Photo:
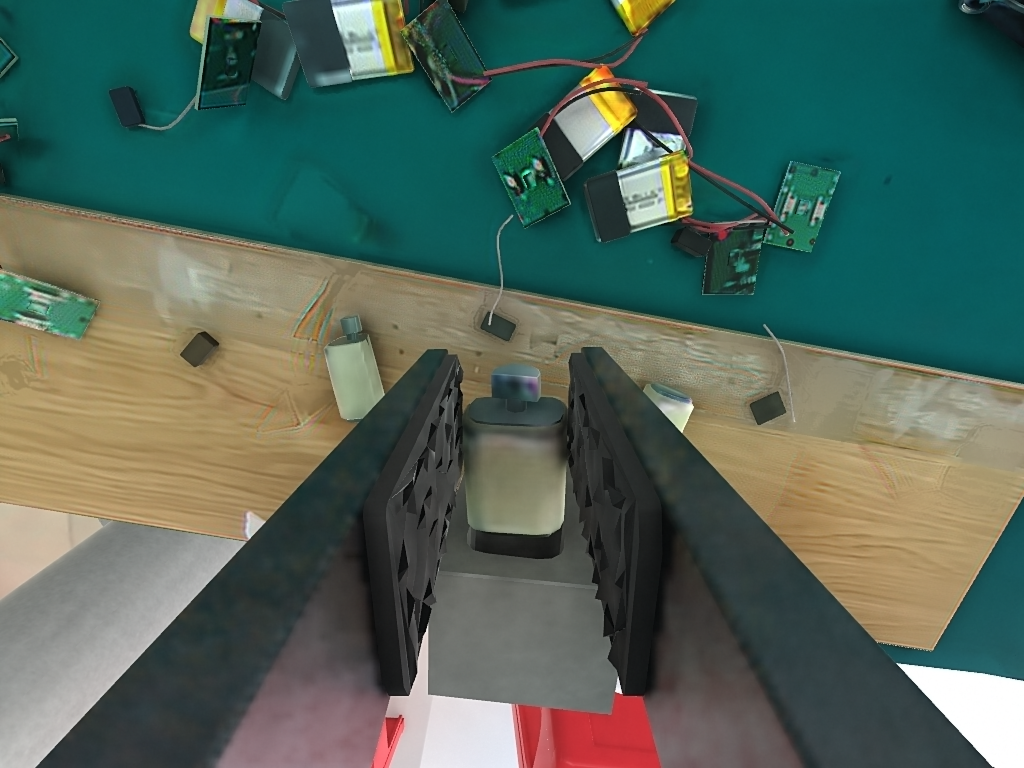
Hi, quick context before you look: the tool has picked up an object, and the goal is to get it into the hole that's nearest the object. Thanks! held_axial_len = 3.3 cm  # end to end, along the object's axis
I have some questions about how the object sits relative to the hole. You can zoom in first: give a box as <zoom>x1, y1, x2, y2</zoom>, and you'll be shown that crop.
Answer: <zoom>370, 300, 670, 600</zoom>
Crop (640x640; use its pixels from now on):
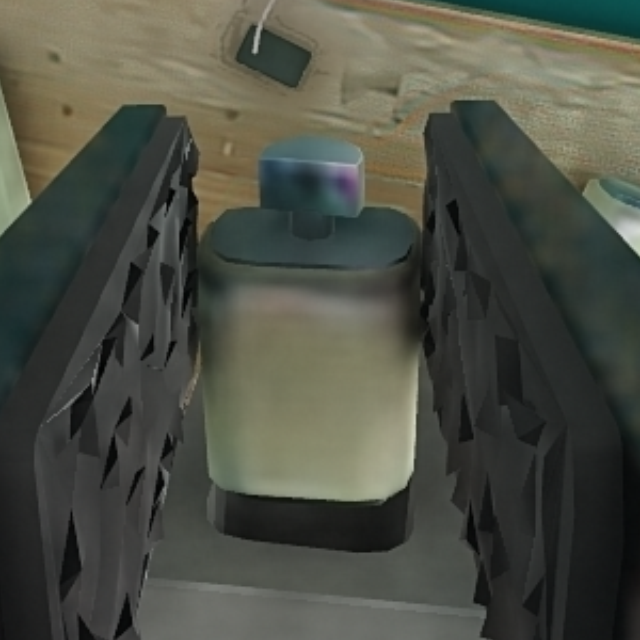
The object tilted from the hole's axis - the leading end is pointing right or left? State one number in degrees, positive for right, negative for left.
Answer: +4
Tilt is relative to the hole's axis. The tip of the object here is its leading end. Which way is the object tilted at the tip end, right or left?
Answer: Right
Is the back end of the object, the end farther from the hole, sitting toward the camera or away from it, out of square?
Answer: Toward the camera
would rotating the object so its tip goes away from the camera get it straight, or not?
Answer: no
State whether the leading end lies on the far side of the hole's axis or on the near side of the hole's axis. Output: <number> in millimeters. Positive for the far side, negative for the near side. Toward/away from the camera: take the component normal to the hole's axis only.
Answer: -2.1
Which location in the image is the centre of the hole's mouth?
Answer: [312, 502]
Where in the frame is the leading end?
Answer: [312, 468]
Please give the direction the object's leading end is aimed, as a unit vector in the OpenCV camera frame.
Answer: [0.01, 0.92, 0.40]
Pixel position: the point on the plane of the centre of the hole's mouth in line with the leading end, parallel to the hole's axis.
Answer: [308, 515]
